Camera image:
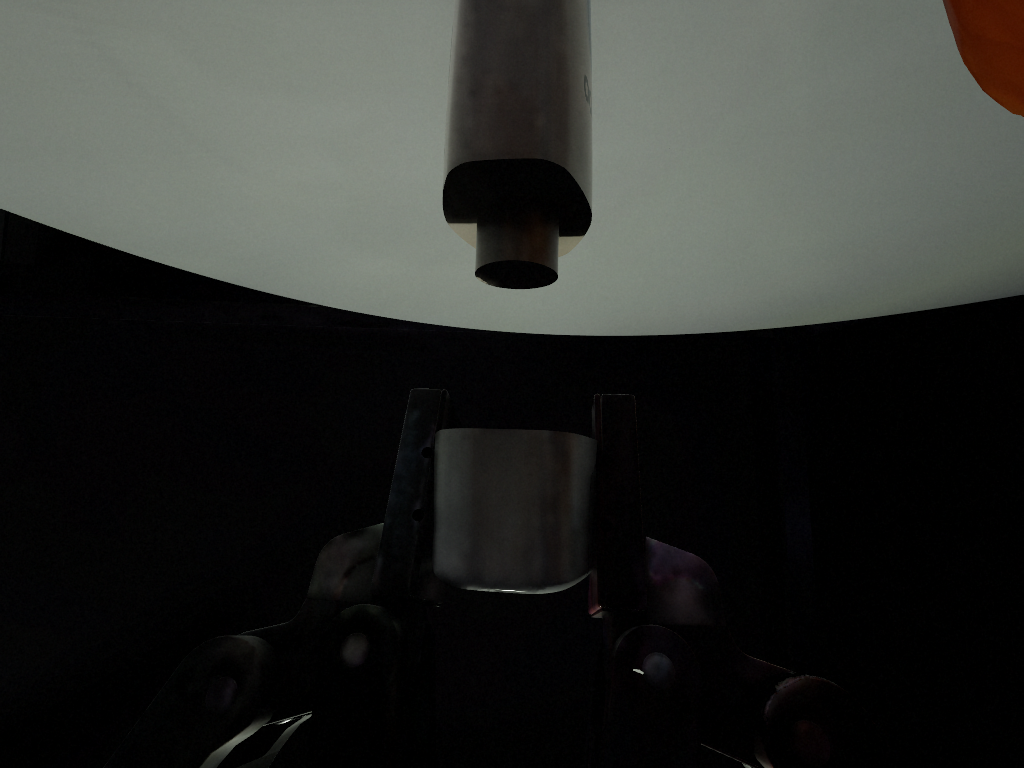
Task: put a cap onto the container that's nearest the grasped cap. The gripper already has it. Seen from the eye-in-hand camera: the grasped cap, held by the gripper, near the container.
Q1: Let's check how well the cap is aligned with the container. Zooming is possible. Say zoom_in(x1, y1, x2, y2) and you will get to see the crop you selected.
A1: zoom_in(200, 110, 780, 690)
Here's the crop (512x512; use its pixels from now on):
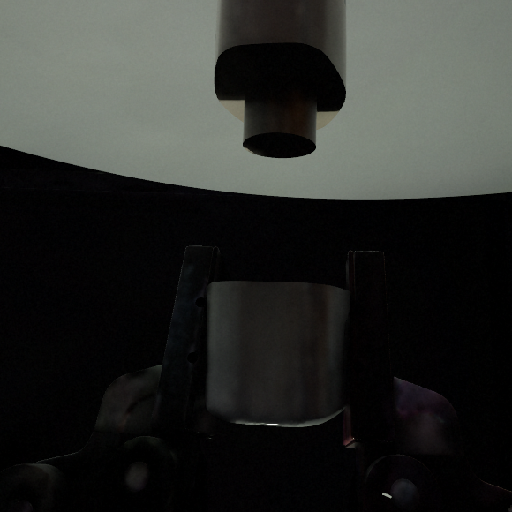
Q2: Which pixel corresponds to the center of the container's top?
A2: [279, 147]
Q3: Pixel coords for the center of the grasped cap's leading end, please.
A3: [281, 292]
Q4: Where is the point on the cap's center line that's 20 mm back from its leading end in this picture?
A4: [279, 386]
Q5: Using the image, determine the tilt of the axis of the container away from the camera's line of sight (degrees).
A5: 70.9°
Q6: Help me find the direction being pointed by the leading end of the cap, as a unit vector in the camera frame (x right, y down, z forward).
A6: [0.03, -0.98, 0.21]
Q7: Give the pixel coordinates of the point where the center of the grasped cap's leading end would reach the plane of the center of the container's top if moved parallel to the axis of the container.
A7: [285, 140]
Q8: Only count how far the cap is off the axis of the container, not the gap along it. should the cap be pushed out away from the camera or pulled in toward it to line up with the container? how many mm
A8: pushed out away from the camera, 5 mm
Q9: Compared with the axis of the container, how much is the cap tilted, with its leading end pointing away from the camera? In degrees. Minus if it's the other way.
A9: 6.2
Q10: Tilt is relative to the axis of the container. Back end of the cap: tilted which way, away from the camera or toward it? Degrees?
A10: Toward the camera, 6.2°
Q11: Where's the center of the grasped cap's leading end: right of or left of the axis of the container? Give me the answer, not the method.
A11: Right
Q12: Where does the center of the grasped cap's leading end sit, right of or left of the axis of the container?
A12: Right
